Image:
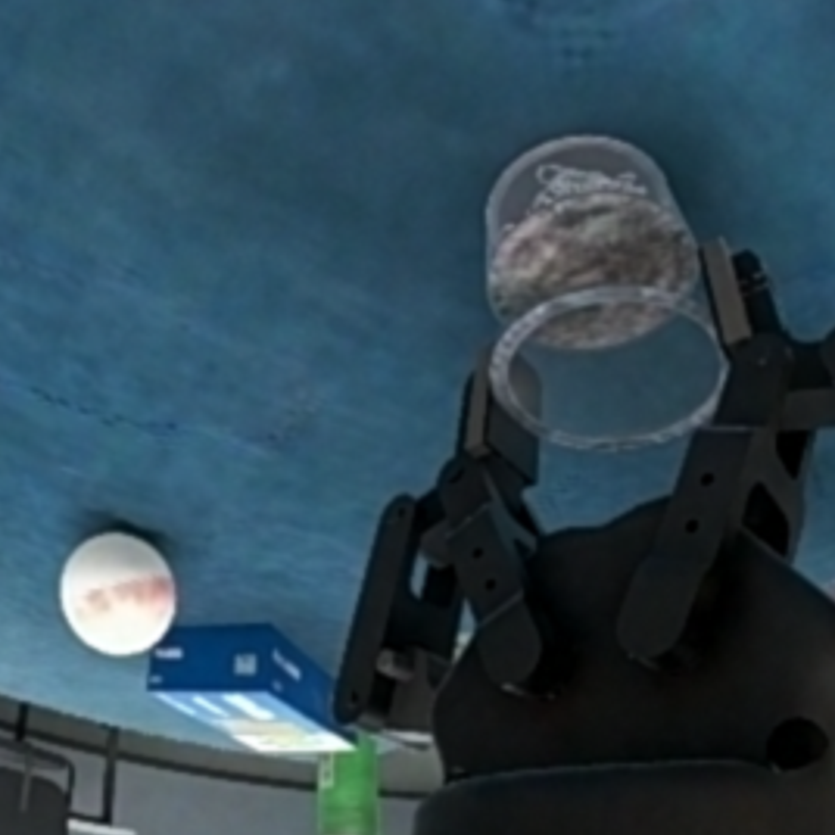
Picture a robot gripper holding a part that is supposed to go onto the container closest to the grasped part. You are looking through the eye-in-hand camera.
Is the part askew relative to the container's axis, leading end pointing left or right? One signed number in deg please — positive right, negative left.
6
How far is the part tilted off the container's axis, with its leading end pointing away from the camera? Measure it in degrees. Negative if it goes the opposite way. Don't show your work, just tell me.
2
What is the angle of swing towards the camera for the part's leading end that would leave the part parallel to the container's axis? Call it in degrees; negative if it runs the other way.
2
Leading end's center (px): (613, 360)
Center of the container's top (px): (594, 278)
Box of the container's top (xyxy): [487, 191, 698, 350]
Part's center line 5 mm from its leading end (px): (615, 376)
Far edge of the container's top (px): (609, 347)
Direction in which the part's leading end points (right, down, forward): [0.00, -0.76, 0.65]
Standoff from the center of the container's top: 27 mm
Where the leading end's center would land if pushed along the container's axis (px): (596, 286)
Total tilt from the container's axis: 6°
